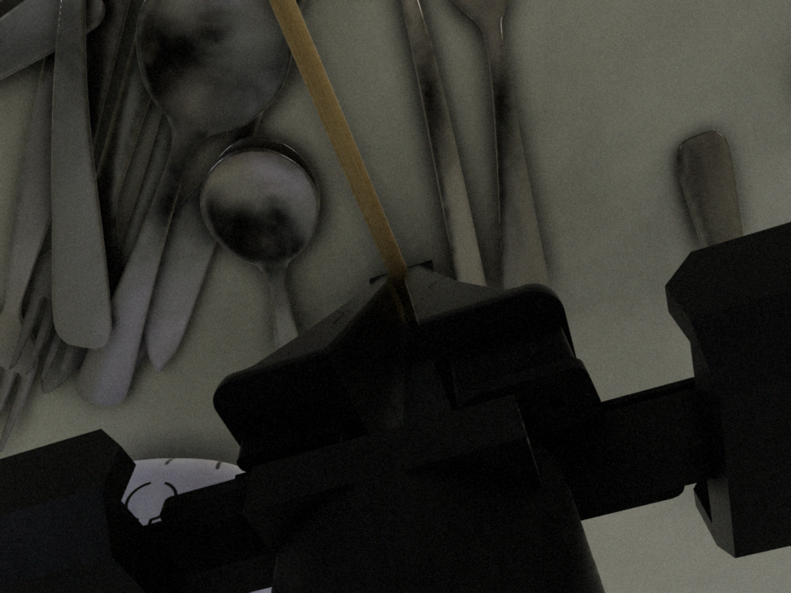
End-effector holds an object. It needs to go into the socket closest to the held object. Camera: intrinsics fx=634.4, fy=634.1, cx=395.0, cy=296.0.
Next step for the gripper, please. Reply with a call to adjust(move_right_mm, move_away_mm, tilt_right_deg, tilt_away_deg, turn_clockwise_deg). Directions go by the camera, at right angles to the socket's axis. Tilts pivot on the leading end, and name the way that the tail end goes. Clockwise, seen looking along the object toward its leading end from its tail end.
adjust(0.0, -1.7, 2, 6, 0)
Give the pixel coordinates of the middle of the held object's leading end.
x=416, y=315
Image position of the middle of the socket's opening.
x=418, y=319
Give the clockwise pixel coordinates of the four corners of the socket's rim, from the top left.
x=406, y=315, x=429, y=309, x=430, y=322, x=407, y=329
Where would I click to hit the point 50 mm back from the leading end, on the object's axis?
x=362, y=188
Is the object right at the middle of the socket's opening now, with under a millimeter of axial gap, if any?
Yes
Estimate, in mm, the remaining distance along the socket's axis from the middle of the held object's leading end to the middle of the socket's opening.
0.6 mm
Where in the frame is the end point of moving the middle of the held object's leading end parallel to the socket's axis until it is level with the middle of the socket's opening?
x=417, y=316
